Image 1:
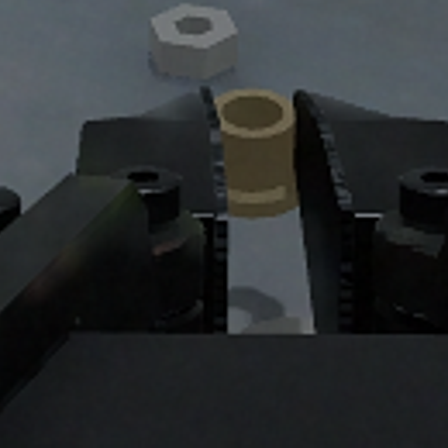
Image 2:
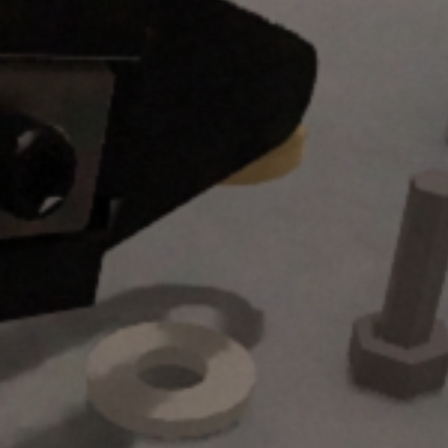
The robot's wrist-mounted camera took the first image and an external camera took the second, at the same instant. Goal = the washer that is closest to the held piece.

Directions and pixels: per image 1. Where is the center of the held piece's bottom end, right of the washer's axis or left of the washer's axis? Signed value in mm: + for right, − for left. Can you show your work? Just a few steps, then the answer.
Bottom at (250, 182), washer at (294, 363)
Gap along the axis ≈ 15.9 mm
Pushed straight on, it lands at (246, 301)
Its miss has a component of 50.3 px left
Scale that way ≈ 8.88 px/mm
Offset = 50.3 / 8.88 = 5.7 mm
Answer: -5.7
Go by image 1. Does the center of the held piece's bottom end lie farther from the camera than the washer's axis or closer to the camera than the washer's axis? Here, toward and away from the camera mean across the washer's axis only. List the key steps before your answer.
Image 1: bottom at (250, 182), washer at (294, 363)
Image 2: bottom at (226, 149), washer at (171, 368)
Let g be the gap along the axis, d the offset away from image 1's camera, and s the offset to the right in image 1
s ≈ -5.7 mm
In image 1 it looks 18.9 mm out along the axis: 0.79 g + 0.62 d + 0.01 s = 18.9
In image 2 it looks 3.8 mm across the axis (right is positive): 0.74 d + 0.68 s = 3.8
Solving: g = 15.9 mm, d = 10.4 mm
Answer: farther
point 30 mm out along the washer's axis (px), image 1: (305, 125)
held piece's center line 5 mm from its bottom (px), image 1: (251, 143)
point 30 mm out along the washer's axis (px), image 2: (191, 29)
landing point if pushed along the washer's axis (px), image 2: (212, 305)
